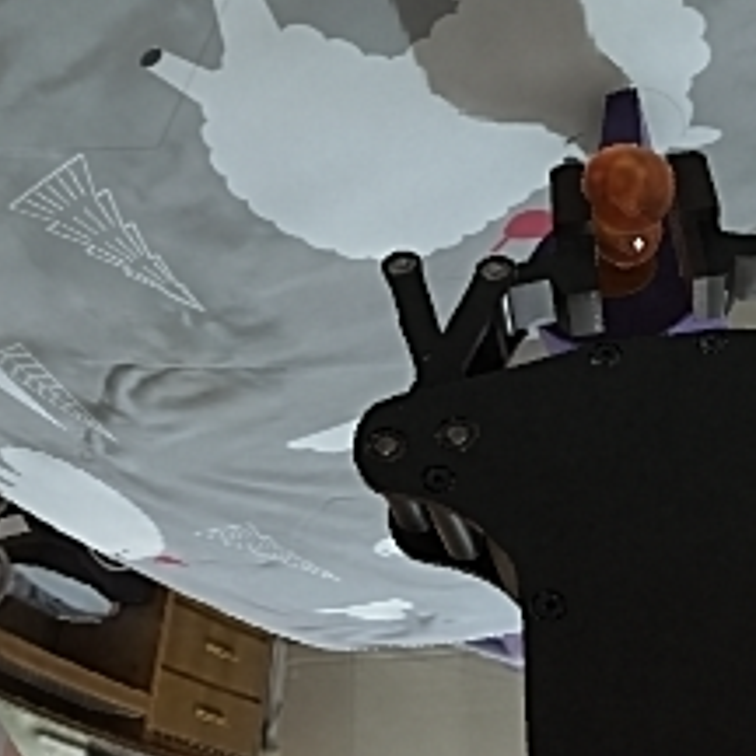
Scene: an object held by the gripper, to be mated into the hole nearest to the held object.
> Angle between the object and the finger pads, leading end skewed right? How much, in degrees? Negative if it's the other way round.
-3
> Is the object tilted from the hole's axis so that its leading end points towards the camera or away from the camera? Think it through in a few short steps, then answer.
Leading end at (625, 261)
30 mm back along its center line: (627, 178)
If it were straight, that would be at (595, 169)
The difference has a component of 15.2 px towards the camera
At about 3.55 px/mm, that's 15.2 / 3.55 = 4.3 mm
Its tail end leans asin(4.3 / 30) = 8° that way, so its leading end points away from the camera
Answer: Away
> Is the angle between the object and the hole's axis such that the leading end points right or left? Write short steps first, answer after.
Leading end at (625, 261)
30 mm back along its center line: (627, 178)
If it were straight, that would be at (595, 169)
The difference has a component of 28.1 px right
At about 5.19 px/mm, that's 28.1 / 5.19 = 5.4 mm
Its tail end leans asin(5.4 / 30) = 10° that way, so its leading end points left
Answer: Left
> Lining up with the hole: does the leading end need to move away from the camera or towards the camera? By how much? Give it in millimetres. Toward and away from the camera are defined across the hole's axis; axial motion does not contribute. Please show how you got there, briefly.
Leading end at (625, 261), hole at (617, 268)
Gap along the axis ≈ 4.2 mm
Pushed straight in, it lands at (628, 272)
Its miss has a component of 7.6 px towards the camera
Scale that way ≈ 3.39 px/mm
Offset = 7.6 / 3.39 = 2.2 mm
Answer: 2.2 mm away
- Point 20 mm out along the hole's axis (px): (597, 211)
